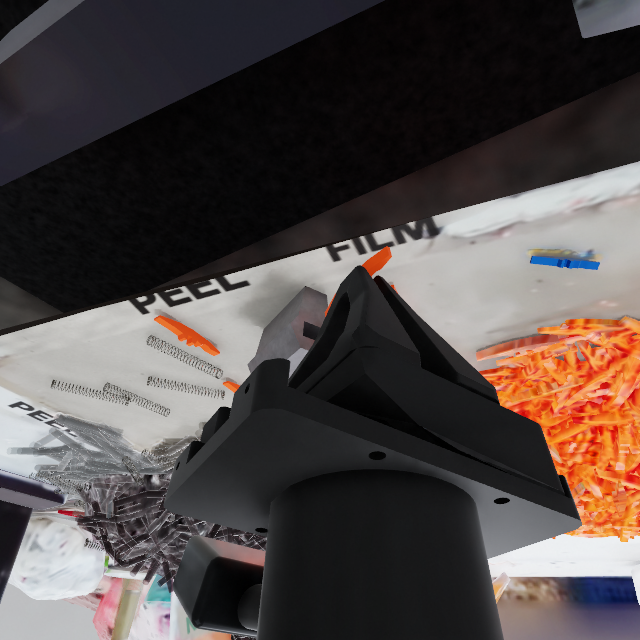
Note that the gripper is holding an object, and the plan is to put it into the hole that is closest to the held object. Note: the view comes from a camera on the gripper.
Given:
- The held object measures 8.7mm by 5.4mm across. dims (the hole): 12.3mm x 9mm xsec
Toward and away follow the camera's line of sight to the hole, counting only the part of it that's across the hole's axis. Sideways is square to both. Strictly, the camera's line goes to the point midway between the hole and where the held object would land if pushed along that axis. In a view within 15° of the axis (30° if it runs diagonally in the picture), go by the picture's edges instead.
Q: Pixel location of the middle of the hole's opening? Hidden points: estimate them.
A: (313, 332)
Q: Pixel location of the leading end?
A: (326, 317)
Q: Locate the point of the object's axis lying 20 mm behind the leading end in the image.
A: (350, 292)
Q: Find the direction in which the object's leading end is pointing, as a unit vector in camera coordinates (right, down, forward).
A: [-0.54, 0.55, 0.64]
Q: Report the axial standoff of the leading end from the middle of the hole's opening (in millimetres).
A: 18
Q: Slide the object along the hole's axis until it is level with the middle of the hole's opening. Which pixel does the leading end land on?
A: (307, 334)
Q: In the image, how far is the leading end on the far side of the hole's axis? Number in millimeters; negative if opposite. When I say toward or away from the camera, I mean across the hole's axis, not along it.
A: -4
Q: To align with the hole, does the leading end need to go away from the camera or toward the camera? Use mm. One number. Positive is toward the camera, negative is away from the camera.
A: -4
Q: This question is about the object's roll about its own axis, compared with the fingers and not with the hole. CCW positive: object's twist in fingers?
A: +10°
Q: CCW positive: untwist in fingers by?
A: -10°
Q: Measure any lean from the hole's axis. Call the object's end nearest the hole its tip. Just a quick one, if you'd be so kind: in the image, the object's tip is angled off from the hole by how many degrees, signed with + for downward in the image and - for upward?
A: +3°
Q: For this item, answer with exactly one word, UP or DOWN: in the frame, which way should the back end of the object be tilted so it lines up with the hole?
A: DOWN
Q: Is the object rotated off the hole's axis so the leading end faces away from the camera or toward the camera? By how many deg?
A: 5° toward
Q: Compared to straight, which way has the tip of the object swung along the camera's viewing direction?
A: Toward the camera
